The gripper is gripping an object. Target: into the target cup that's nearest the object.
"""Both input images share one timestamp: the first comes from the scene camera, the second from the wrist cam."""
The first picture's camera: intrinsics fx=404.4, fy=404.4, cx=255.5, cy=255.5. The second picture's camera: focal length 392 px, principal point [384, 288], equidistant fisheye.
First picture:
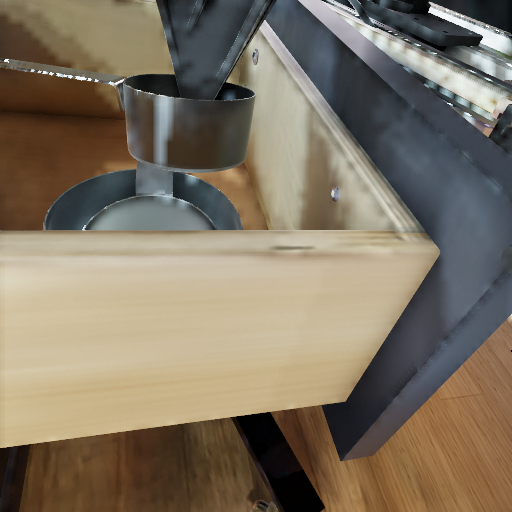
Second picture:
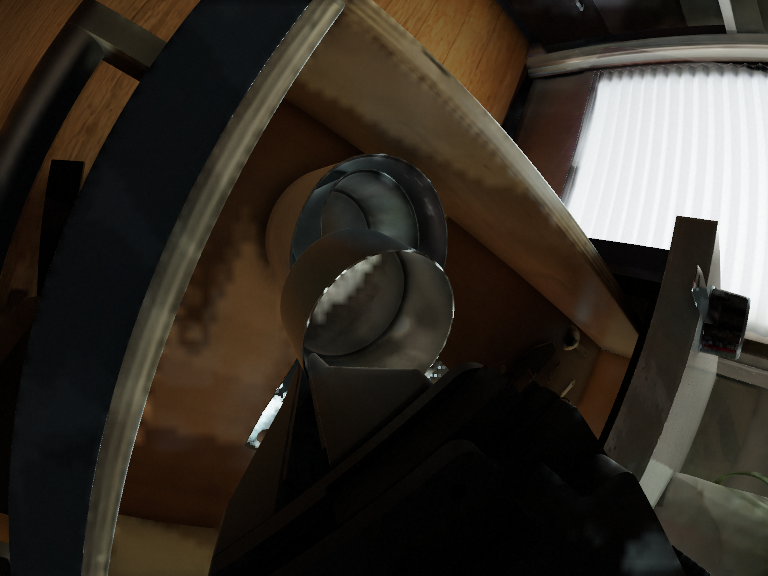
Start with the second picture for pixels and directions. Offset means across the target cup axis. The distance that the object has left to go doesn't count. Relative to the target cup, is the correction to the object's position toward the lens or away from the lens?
Away from the lens
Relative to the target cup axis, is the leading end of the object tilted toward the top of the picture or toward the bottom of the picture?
up
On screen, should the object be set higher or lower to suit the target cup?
higher
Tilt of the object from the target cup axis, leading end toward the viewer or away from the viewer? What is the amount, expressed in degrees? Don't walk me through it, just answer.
2° away
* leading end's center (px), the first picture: [187, 154]
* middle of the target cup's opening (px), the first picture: [152, 222]
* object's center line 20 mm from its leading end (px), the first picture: [189, 110]
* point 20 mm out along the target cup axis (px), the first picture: [152, 184]
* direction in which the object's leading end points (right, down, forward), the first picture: [-0.13, 0.85, 0.51]
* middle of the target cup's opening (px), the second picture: [376, 249]
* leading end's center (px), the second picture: [347, 296]
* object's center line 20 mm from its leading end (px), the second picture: [372, 320]
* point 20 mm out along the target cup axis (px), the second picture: [404, 254]
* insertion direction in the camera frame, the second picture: [-0.58, -0.19, 0.79]
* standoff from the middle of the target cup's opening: 19.8 mm
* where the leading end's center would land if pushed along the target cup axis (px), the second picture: [323, 286]
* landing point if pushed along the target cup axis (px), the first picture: [184, 190]
